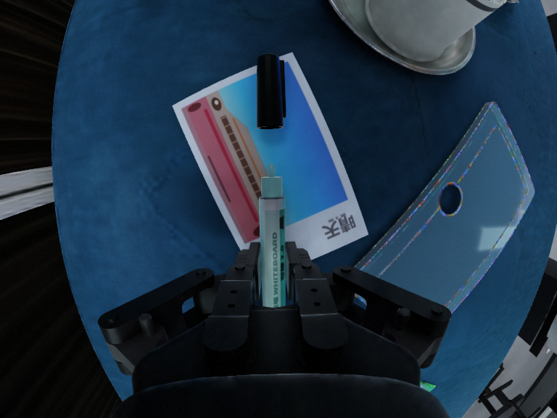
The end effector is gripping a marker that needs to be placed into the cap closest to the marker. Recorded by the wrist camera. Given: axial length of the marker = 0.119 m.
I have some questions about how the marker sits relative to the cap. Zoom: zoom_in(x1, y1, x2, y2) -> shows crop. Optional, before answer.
zoom_in(210, 100, 340, 230)
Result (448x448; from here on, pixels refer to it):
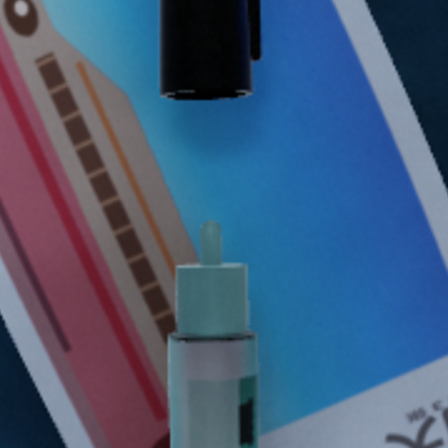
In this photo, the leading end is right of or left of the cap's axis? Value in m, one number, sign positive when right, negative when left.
0.0000
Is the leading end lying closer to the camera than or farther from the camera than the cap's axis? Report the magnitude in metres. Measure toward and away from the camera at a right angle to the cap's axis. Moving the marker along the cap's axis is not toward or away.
Unclear from this view: somewhere between 0.0150 m closer and 0.0010 m farther. I'd look again from closer, or from another side.
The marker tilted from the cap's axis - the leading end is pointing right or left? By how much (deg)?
right, 1°
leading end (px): (210, 220)
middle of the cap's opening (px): (206, 95)
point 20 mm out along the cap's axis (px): (210, 208)
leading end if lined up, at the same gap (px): (210, 219)
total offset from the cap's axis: 0.0020 m
